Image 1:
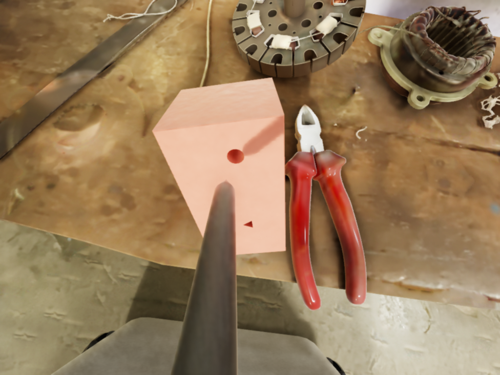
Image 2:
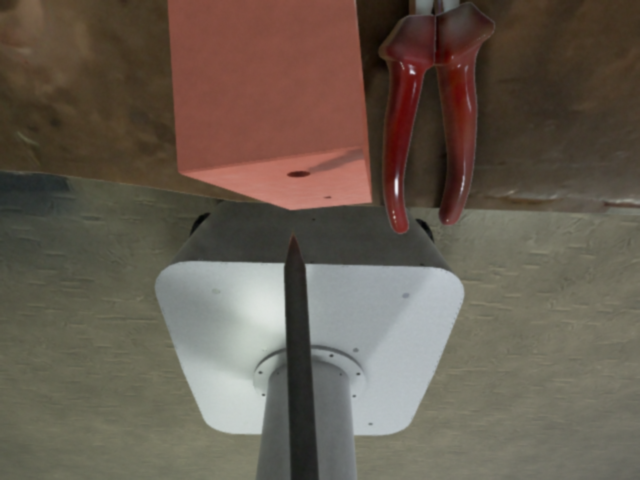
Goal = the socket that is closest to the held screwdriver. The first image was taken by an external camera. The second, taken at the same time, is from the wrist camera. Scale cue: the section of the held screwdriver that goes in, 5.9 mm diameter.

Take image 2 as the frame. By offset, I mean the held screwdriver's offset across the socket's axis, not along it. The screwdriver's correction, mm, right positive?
3 mm

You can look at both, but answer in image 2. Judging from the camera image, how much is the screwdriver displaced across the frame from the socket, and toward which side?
3 mm toward the left

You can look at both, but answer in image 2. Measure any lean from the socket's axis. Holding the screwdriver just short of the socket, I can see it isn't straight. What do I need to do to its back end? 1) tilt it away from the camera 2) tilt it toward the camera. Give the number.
1

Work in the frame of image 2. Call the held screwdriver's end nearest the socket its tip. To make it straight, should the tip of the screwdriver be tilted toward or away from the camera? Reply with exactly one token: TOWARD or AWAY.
TOWARD
